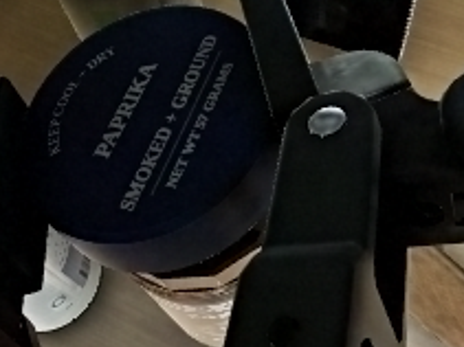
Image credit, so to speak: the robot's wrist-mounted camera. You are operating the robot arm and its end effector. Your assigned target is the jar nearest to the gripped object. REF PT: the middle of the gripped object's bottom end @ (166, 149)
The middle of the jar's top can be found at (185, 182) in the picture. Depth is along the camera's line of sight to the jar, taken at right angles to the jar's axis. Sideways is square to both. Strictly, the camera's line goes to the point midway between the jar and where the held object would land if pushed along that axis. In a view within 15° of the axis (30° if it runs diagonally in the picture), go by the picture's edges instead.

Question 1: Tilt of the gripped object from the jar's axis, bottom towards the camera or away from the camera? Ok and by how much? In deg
Towards, 11 deg
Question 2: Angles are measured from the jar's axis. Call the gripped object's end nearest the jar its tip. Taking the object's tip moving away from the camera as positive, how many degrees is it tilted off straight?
-11°
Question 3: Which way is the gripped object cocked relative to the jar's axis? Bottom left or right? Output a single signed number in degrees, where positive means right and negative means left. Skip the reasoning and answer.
7
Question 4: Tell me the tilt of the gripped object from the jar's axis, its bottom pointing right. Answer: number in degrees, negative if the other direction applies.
7
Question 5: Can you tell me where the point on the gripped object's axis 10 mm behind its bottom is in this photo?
(144, 121)
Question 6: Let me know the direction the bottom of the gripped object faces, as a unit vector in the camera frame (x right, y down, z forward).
[0.37, 0.64, 0.68]
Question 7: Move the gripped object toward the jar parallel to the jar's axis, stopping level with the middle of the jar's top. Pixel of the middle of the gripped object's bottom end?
(186, 192)
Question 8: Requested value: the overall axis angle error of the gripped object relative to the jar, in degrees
13 deg
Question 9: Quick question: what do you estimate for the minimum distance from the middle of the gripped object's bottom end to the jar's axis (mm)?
2.2 mm
